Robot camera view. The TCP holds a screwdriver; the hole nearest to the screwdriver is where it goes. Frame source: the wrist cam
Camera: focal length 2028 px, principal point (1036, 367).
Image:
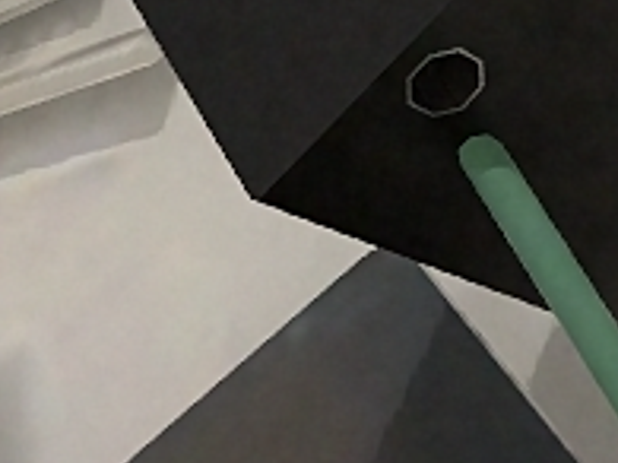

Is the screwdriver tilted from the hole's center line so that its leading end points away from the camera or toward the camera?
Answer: Away

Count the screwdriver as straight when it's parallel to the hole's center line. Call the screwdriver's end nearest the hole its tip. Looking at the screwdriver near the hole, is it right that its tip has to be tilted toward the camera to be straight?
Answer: Yes

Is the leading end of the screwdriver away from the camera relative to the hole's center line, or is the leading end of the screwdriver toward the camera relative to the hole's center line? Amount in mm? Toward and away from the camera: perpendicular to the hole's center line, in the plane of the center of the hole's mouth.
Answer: Away, 10 mm

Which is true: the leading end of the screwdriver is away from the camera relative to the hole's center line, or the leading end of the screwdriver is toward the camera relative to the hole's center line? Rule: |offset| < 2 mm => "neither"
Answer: Away

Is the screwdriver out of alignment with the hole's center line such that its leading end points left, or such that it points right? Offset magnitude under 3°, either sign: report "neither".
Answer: neither
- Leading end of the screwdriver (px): (481, 152)
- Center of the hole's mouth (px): (446, 82)
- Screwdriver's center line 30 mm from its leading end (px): (592, 330)
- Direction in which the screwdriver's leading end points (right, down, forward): [-0.52, -0.64, 0.57]
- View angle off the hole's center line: 50°
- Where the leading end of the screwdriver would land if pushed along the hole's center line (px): (472, 139)
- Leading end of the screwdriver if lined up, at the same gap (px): (456, 96)
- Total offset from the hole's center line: 10 mm
